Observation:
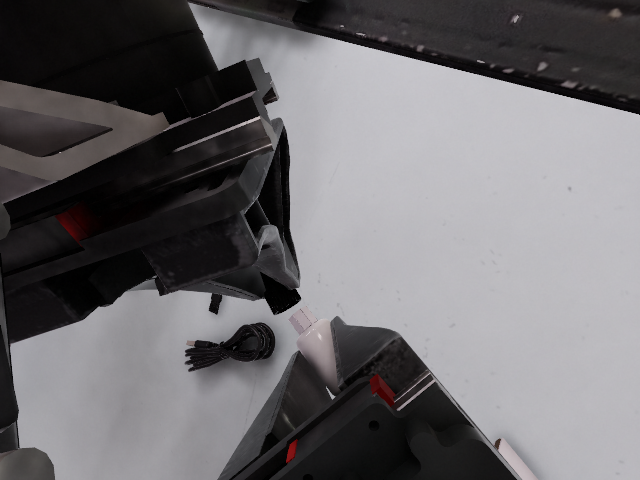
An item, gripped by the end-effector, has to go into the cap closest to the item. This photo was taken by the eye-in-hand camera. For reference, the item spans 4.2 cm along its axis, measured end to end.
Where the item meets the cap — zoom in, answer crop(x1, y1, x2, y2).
crop(250, 260, 360, 370)
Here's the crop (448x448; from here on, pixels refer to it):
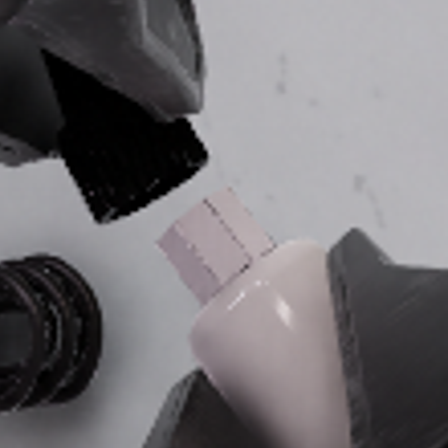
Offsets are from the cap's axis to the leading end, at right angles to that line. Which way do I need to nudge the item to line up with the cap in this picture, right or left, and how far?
Left, 3 mm
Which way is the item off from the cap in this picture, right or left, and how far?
Right, 3 mm
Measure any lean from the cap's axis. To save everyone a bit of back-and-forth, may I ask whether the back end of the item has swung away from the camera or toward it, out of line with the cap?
Toward
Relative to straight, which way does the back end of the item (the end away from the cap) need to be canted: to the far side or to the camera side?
Far side
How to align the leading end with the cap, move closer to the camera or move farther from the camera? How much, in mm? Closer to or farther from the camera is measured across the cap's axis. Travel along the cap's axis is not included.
Hard to tell from this view: probably between 12 mm closer and 4 mm farther. I'd look again from closer, or from another side.
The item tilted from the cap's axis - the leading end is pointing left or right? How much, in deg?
8° left
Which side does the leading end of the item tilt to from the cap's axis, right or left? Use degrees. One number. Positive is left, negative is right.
8
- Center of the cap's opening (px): (155, 192)
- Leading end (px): (194, 217)
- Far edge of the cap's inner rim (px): (158, 198)
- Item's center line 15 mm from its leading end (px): (270, 316)
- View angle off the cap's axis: 83°
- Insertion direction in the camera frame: [-0.51, -0.83, 0.24]
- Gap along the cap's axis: 5 mm
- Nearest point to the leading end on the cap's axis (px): (175, 228)
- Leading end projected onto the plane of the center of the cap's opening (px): (174, 181)
